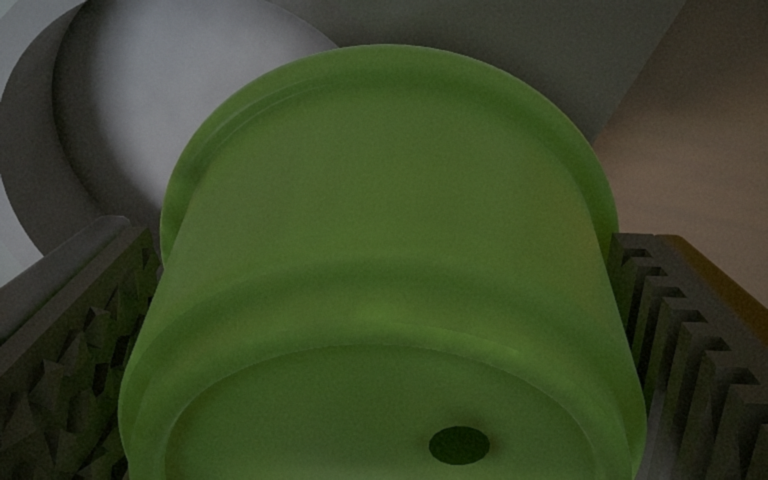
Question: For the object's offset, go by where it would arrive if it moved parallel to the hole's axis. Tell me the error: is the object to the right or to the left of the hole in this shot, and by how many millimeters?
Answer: To the right, 23.3 millimeters
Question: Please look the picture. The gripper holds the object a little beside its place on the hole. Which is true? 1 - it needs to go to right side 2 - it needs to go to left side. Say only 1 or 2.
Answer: 2
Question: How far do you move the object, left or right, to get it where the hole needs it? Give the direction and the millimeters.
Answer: 23.3 mm left
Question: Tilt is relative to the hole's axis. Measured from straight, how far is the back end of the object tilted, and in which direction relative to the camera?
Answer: 2.9°, away from the camera
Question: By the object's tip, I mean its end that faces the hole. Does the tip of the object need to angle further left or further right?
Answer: Further left
